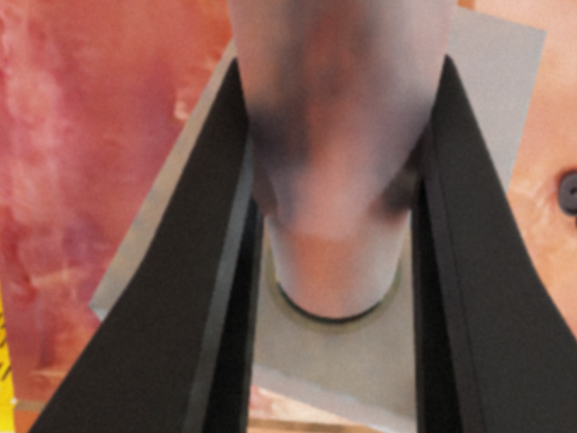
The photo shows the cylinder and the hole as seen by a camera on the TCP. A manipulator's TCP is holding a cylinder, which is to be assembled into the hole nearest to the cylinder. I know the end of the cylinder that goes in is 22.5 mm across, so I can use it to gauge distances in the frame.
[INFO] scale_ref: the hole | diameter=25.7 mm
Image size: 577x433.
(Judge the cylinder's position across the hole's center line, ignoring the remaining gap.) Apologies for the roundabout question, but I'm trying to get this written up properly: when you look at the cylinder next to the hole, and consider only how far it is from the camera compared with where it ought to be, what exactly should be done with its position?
Move it farther from the camera
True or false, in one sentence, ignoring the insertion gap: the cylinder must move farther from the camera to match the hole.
True, it must move farther from the camera.
